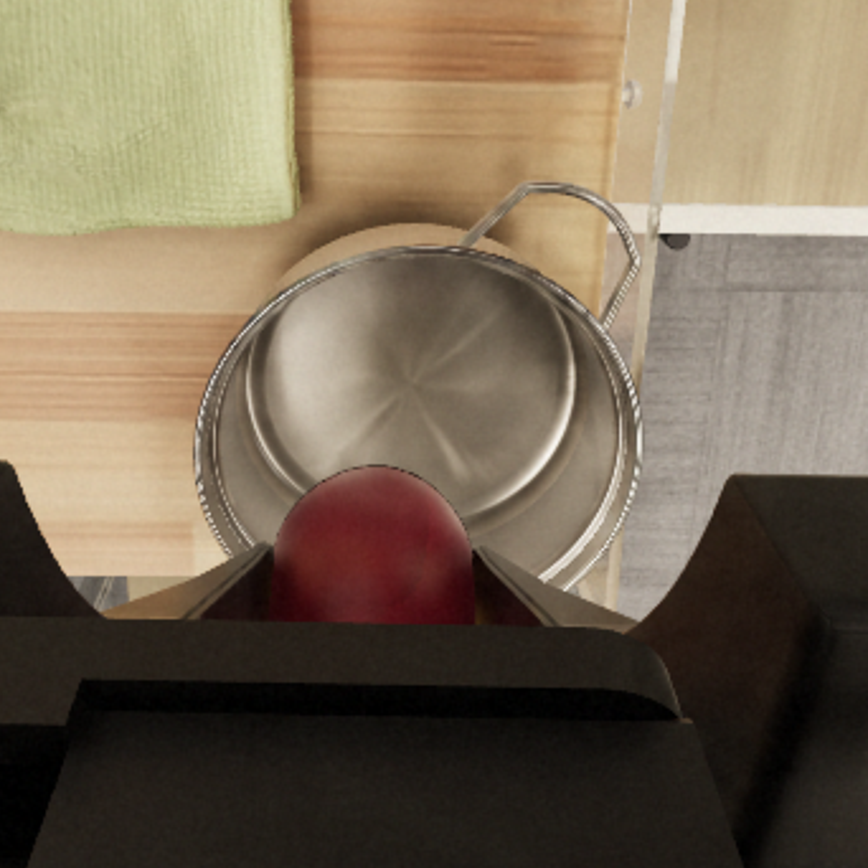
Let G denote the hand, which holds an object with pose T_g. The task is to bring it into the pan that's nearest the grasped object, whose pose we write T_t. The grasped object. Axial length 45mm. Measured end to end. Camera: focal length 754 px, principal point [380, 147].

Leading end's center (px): [371, 566]
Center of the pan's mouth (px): [419, 460]
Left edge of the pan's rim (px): [199, 470]
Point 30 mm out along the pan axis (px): [429, 568]
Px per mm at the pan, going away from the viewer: 4.0
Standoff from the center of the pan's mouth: 11.5 mm
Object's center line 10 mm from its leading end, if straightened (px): [371, 606]
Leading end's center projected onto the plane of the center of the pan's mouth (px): [371, 526]
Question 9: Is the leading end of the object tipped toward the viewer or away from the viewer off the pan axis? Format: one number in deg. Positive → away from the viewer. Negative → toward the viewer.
13.2
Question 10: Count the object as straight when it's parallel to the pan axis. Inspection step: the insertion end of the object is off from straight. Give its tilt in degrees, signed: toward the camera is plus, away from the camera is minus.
-13.2°
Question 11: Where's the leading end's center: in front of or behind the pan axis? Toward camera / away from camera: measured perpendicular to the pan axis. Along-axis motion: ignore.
Behind
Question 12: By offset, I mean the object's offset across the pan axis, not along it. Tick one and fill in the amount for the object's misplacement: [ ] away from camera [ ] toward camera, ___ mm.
Away from camera, 16.1 mm
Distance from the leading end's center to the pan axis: 19.6 mm
